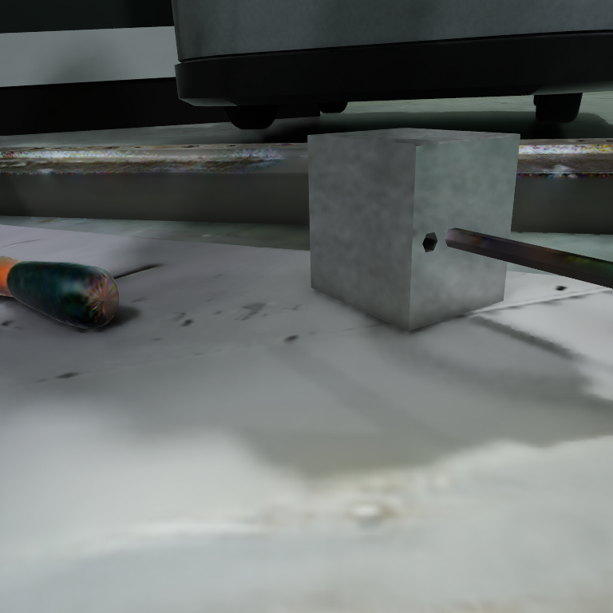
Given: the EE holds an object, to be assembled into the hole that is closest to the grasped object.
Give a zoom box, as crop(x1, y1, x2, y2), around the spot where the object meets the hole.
crop(370, 140, 540, 310)
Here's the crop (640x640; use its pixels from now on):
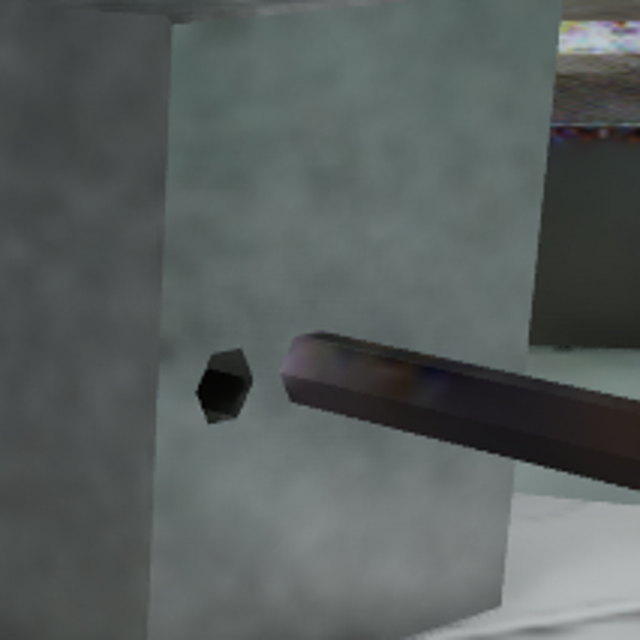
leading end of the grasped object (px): (305,366)
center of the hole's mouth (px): (225,386)
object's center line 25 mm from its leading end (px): (603,437)
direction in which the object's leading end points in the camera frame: [-0.56, -0.27, 0.78]
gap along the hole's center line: 8.3 mm
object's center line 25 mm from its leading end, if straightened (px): (601,439)
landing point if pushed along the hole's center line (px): (222,346)
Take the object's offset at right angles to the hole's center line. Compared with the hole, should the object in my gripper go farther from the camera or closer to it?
It should go farther from the camera.
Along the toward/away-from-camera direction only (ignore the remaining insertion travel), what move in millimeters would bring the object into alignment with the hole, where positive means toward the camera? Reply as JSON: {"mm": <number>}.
{"mm": -1.6}
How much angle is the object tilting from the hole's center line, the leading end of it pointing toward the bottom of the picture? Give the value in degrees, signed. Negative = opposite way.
0
